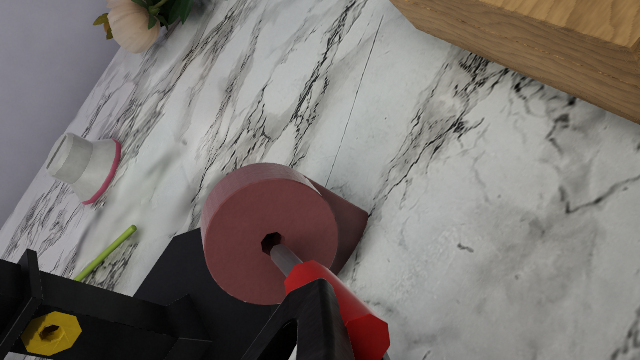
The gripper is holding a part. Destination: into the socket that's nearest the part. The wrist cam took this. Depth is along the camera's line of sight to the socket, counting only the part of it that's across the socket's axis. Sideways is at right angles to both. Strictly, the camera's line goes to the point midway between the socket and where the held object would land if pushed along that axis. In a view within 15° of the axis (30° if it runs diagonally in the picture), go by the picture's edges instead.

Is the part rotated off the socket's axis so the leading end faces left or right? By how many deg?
left, 7.1°

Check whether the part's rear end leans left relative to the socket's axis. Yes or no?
no

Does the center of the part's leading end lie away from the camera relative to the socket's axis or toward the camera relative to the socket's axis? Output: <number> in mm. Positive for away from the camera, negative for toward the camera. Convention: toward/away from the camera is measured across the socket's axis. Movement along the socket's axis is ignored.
-0.5

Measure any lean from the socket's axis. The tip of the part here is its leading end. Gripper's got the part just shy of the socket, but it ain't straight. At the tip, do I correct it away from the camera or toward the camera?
Toward

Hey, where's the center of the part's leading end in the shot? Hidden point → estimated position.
(275, 249)

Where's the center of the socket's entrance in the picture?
(273, 244)

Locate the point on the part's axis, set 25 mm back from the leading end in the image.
(296, 271)

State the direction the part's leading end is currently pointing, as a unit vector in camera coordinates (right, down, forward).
[-0.36, -0.19, 0.92]

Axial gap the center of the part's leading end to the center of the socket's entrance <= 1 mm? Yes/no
no

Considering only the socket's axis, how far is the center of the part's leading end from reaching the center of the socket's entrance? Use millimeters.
6.0 mm

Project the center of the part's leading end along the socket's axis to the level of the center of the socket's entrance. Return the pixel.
(273, 243)

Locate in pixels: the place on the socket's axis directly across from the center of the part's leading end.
(276, 250)
